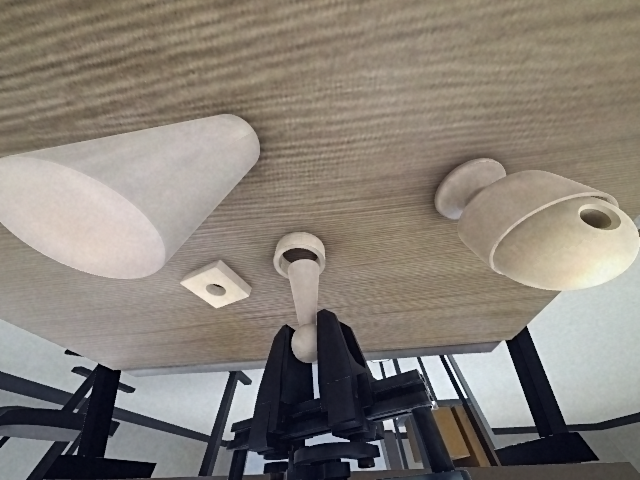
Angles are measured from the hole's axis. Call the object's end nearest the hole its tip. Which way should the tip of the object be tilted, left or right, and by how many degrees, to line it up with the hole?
Right, 6.6 degrees

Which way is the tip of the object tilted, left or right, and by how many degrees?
Left, 6.6 degrees

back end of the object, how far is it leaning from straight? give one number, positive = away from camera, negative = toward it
+5.9°

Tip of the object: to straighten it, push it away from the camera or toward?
Away

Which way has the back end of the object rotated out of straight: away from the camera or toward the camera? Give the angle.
Away from the camera, 5.9°

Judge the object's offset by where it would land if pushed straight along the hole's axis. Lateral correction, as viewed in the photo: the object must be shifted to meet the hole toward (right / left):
Left

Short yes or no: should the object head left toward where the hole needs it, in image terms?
Yes

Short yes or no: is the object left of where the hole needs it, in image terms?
No
